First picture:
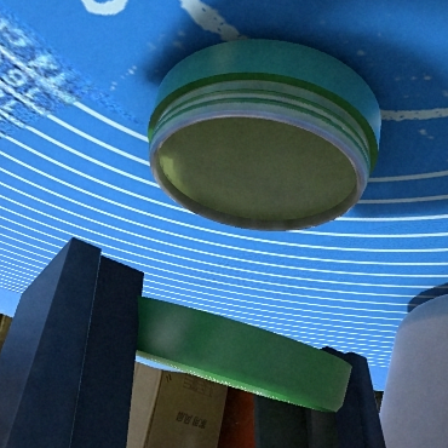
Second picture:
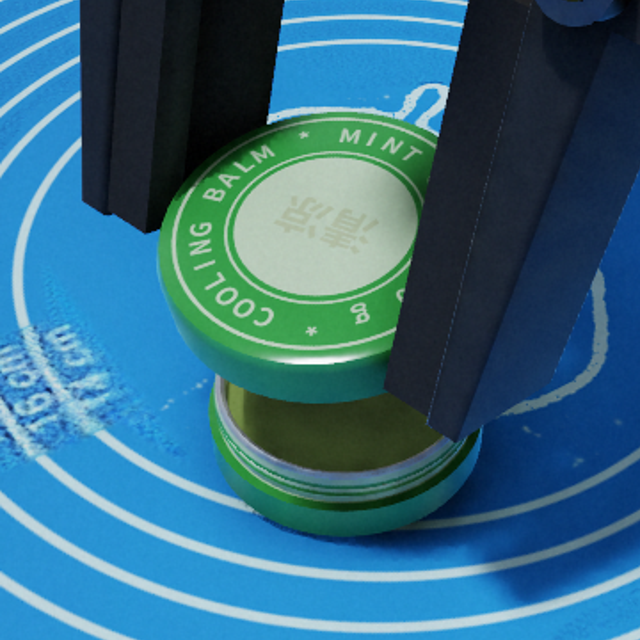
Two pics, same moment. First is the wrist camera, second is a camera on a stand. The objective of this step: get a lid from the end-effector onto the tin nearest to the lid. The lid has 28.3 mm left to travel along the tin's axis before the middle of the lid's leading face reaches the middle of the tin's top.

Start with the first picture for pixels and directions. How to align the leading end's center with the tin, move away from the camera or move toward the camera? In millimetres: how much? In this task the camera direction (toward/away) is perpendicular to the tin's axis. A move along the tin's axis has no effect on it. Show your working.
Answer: The first picture: leading end at (222, 331), tin at (252, 184)
The second picture: leading end at (335, 267), tin at (347, 376)
Let g be the gap along the axis, d the offset away from the first picture's camera, and s the offset to the right in the first picture
s ≈ -0.5 mm
In the first picture it looks 26.9 mm out along the axis: 0.86 g + 0.51 d = 26.9
In the second picture it looks 15.3 mm out along the axis: 0.68 g - 0.73 d - 0.09 s = 15.3
Solving: g = 28.1 mm, d = 5.3 mm
Answer: 5.3 mm toward
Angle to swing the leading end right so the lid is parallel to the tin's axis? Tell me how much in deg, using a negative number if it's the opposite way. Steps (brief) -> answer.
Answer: Leading end at (222, 331)
10 mm back along its center line: (207, 383)
If it were straight, that would be at (213, 384)
The difference has a component of 5.7 px left
At about 5.55 px/mm, that's 5.7 / 5.55 = 1.0 mm
Its back end leans asin(1.0 / 10) = 6° that way, so its leading end points right
Answer: -6
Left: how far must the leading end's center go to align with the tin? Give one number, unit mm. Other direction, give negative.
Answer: -0.5
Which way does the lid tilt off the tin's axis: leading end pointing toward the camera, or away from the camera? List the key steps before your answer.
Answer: If it were straight, the lid would be seen about 77° from end-on
It's seen about 85° from end-on
Its back end leans 85 - 77 = 8° away from the camera, so its leading end points toward the camera
Answer: Toward
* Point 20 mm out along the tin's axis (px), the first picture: (234, 281)
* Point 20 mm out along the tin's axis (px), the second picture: (344, 284)
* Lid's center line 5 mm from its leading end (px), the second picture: (330, 243)
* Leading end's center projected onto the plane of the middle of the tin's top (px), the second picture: (340, 400)
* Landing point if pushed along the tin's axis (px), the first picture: (247, 197)
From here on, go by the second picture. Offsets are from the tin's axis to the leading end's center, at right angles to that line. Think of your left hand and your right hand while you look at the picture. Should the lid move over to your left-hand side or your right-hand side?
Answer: It should move over to the right-hand side.
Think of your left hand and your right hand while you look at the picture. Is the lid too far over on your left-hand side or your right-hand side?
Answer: It's too far over on the left-hand side.
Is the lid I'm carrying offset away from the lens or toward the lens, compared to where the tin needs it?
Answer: It's offset toward the lens.
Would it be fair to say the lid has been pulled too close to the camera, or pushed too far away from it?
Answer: pulled
